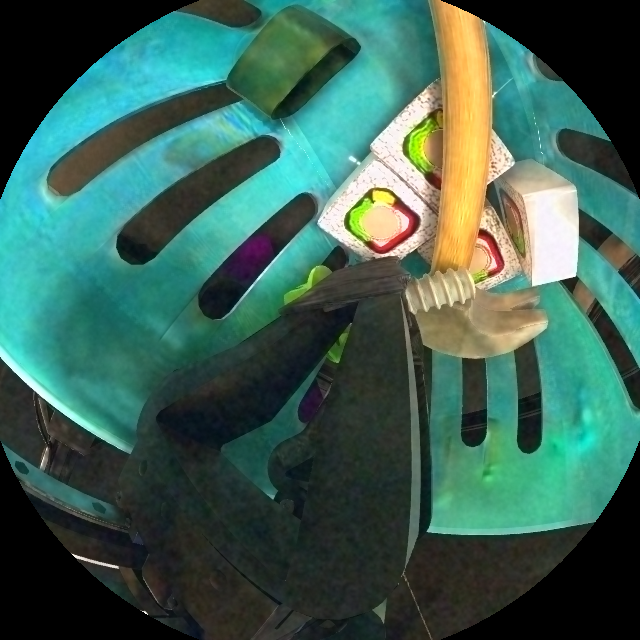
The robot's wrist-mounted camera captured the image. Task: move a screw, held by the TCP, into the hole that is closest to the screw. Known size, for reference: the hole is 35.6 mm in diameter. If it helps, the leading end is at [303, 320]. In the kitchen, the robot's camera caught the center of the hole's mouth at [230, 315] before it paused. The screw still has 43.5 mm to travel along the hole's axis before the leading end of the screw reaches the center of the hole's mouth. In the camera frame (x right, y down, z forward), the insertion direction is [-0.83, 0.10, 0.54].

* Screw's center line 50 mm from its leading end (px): [444, 288]
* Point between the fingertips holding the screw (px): [393, 277]
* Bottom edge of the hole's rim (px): [236, 351]
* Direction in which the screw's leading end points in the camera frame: [-0.89, 0.19, 0.41]
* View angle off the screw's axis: 62°
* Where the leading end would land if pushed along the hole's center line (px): [232, 328]
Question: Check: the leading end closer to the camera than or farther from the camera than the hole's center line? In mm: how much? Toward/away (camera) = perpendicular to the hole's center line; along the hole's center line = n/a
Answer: Farther, 0.3 mm
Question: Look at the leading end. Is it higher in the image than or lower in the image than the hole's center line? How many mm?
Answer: Lower, 6.5 mm
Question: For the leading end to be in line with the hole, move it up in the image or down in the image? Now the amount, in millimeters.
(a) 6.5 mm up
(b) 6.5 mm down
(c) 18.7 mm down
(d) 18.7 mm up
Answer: a
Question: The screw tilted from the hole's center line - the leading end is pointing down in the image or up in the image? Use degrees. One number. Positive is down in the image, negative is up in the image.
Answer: 5
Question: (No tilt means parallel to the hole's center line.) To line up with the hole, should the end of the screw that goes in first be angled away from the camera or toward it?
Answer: away
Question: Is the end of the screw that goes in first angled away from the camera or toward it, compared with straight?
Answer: toward
